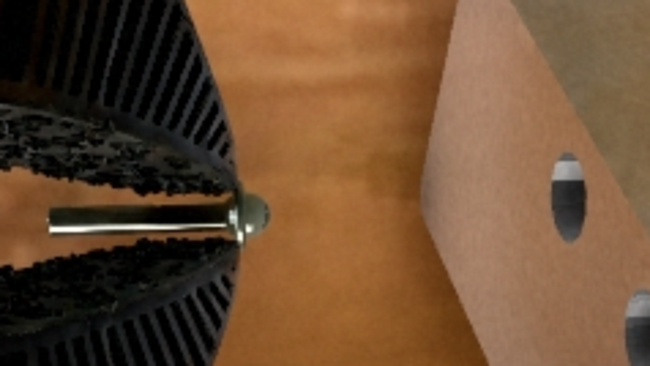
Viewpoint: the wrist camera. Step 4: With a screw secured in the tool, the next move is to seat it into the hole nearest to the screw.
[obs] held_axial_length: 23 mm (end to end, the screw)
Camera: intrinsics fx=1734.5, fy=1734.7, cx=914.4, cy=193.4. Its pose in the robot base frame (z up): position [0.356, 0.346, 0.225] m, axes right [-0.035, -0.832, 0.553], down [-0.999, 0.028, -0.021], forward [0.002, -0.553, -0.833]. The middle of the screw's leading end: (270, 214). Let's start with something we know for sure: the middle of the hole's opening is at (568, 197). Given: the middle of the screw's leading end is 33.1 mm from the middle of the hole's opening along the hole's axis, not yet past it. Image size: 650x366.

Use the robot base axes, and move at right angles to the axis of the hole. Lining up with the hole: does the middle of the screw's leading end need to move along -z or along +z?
+z
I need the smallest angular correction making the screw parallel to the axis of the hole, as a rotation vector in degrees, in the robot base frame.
[12, 0, 0]
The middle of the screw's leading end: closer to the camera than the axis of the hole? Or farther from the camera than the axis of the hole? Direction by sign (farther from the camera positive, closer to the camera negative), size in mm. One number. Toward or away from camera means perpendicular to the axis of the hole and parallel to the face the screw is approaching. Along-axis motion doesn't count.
7.4
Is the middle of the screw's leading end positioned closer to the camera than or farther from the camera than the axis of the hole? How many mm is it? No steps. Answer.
Farther, 7.4 mm
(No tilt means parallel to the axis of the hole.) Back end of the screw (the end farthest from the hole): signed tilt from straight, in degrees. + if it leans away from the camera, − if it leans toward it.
12°
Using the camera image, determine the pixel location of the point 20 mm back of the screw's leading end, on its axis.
(76, 221)
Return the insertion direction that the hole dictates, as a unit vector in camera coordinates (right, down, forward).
[0.83, -0.03, 0.55]
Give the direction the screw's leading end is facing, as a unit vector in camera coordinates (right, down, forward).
[0.93, -0.03, 0.37]
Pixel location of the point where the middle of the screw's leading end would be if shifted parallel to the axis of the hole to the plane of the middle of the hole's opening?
(545, 205)
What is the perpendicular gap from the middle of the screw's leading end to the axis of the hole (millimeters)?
7.5 mm
